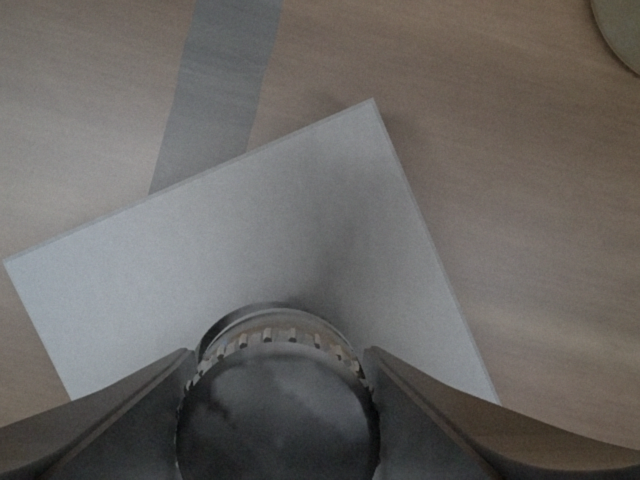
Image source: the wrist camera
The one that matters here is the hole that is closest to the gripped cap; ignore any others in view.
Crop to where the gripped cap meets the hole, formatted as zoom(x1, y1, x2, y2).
zoom(140, 100, 520, 480)
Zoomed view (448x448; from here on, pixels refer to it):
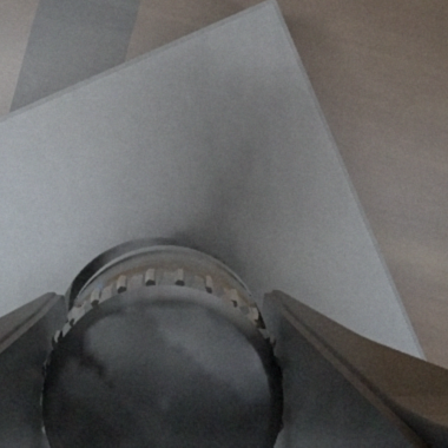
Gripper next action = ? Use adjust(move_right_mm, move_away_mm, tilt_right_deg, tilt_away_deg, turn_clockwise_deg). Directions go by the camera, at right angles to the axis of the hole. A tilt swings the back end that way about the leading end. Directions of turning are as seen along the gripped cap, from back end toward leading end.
adjust(-1.6, 3.9, 0, 1, 0)
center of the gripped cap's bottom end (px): [165, 340]
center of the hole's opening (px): [156, 336]
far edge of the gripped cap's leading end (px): [159, 435]
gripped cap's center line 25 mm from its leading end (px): [163, 396]
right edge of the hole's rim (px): [256, 341]
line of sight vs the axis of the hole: 18°
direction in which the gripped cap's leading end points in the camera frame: [-0.05, -0.08, 1.00]
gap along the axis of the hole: 14.0 mm
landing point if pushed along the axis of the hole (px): [166, 316]
